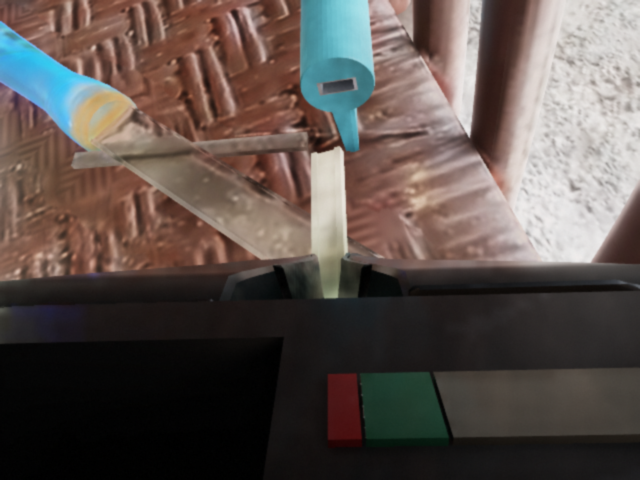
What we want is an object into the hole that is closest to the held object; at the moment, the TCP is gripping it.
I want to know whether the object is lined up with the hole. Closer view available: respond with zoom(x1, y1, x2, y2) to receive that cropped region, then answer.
zoom(180, 20, 410, 250)
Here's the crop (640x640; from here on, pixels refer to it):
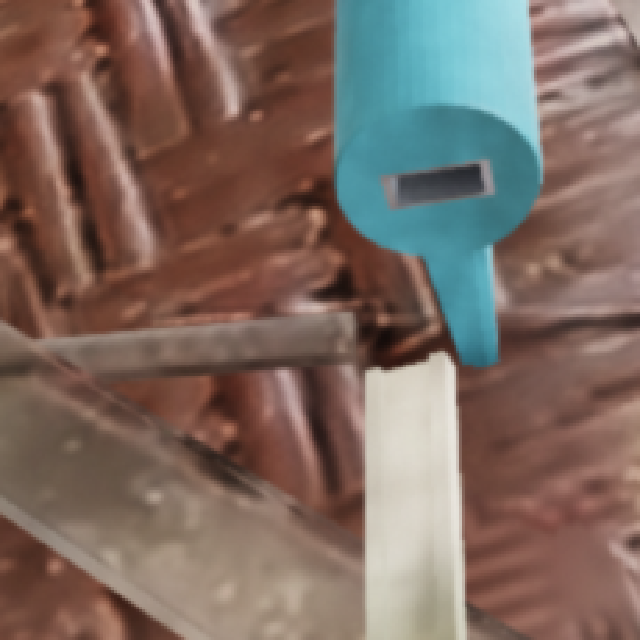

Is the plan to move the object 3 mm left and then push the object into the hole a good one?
Not yet. That move goes the wrong way. Tilt the object's tail end 2° towards the camera, pivoting on its leading end. Twist it 10° clockwise, as seen from its tail end. Move the object 3 mm right. Then push it straight in.

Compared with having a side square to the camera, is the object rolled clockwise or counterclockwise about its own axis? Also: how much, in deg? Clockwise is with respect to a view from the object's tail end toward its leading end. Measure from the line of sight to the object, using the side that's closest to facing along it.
20° counterclockwise
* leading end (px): (409, 369)
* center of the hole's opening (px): (438, 185)
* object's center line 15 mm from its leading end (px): (412, 507)
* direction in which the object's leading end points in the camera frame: [-0.01, -0.89, 0.46]
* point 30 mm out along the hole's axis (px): (447, 424)
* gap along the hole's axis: 23 mm
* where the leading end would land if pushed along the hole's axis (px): (405, 188)
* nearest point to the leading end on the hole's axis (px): (444, 366)
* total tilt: 2°
